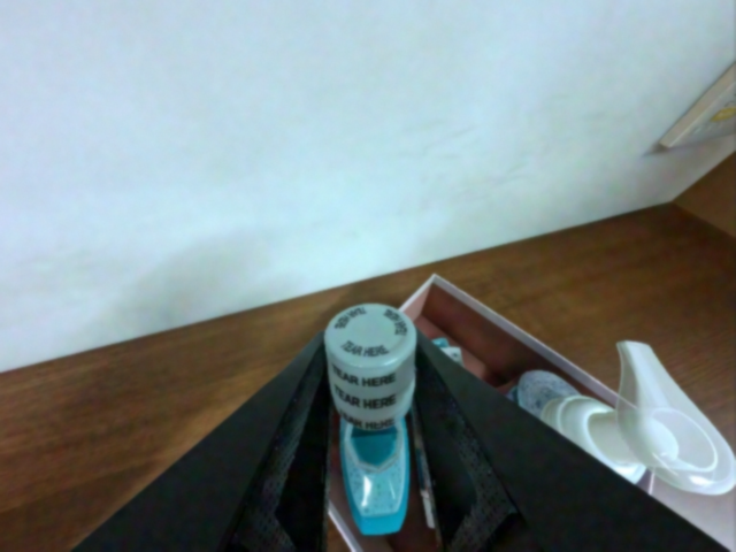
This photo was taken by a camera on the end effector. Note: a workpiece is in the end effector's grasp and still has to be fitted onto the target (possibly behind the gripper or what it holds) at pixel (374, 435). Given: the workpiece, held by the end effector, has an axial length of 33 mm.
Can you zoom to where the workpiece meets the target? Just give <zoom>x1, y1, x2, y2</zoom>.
<zoom>260, 310, 470, 520</zoom>
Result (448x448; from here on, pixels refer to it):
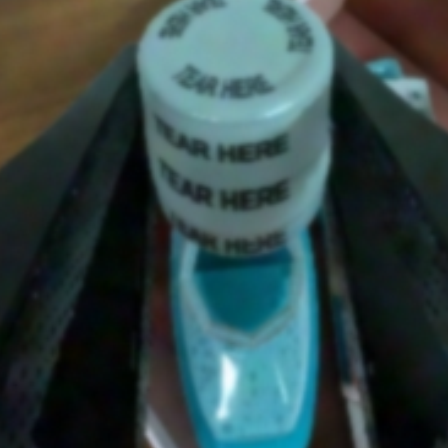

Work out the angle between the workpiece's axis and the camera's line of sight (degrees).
35 deg

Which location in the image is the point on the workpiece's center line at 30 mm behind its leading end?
(235, 50)

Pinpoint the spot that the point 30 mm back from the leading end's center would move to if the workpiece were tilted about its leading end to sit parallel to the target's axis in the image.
(241, 133)

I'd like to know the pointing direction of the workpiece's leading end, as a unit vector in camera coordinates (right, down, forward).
[0.04, 0.88, 0.47]

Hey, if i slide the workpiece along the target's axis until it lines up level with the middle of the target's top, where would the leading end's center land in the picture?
(240, 188)

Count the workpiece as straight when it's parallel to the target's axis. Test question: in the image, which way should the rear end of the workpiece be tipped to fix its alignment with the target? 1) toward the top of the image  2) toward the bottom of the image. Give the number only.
2

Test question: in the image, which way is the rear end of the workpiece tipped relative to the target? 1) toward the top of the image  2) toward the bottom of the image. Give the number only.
1

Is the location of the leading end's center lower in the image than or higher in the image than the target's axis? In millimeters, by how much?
higher, 14.7 mm

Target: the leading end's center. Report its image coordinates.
(240, 170)

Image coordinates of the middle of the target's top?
(243, 267)

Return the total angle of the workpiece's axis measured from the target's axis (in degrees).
26 deg
